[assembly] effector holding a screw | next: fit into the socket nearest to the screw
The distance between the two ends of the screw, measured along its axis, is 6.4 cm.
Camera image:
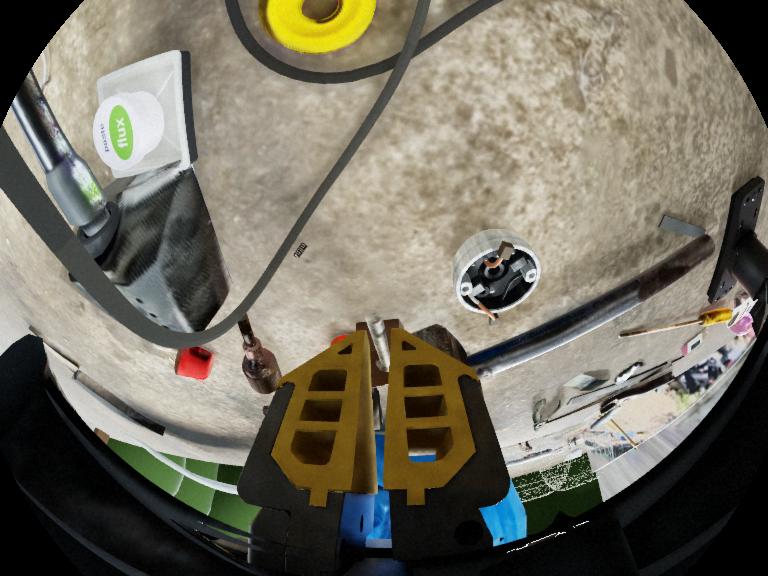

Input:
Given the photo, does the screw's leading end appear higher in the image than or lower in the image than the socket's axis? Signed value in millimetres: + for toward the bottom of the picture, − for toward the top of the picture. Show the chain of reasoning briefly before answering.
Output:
Leading end at (387, 365), socket at (386, 363)
Gap along the axis ≈ 29.6 mm
Pushed straight in, it lands at (387, 366)
Its miss has a component of 3.2 px toward the bottom of the picture
Scale that way ≈ 1.61 px/mm
Offset = 3.2 / 1.61 = 2.0 mm
Final answer: 2.0
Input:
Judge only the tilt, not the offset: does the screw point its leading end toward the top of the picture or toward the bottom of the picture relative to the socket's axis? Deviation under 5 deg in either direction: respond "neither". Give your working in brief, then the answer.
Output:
Leading end at (387, 365)
50 mm back along its center line: (378, 332)
If it were straight, that would be at (386, 360)
The difference has a component of 28.1 px toward the top of the picture
At about 2.89 px/mm, that's 28.1 / 2.89 = 9.7 mm
Its tail end leans asin(9.7 / 50) = 11° that way, so its leading end points toward the bottom of the picture
Final answer: down
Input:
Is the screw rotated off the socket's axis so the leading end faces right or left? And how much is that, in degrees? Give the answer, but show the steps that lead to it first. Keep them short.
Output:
Leading end at (387, 365)
50 mm back along its center line: (378, 332)
If it were straight, that would be at (386, 360)
The difference has a component of 8.6 px left
At about 2.92 px/mm, that's 8.6 / 2.92 = 2.9 mm
Its tail end leans asin(2.9 / 50) = 3° that way, so its leading end points right
Final answer: right, 3 deg
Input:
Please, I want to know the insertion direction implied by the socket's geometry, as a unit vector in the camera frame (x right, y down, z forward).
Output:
[0.01, 0.30, 0.95]
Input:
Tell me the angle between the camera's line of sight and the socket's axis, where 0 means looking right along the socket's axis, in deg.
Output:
2 deg
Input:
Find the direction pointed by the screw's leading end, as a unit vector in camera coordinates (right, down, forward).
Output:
[0.07, 0.48, 0.88]
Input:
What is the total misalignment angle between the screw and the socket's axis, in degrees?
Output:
12 deg
